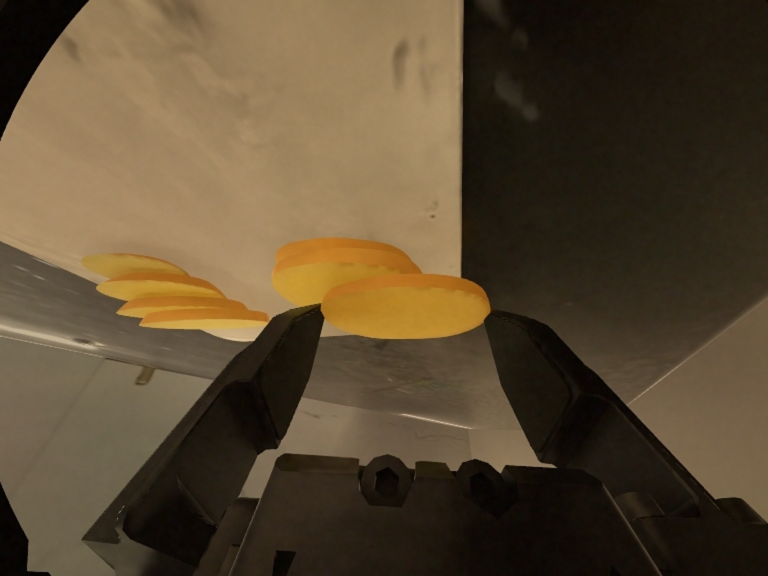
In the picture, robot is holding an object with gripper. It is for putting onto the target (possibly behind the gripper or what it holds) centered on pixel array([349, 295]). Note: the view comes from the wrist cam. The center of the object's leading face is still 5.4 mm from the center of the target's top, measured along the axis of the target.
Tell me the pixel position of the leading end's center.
(403, 307)

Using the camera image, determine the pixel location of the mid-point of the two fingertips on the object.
(403, 309)

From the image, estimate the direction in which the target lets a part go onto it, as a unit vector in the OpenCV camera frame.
[0.04, -0.84, 0.54]

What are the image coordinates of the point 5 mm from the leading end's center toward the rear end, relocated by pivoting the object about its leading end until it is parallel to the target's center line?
(403, 317)

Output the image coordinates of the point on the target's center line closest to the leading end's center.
(348, 305)

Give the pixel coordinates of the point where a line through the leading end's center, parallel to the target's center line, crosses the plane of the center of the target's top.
(403, 297)

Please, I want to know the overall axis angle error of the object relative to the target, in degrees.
1°
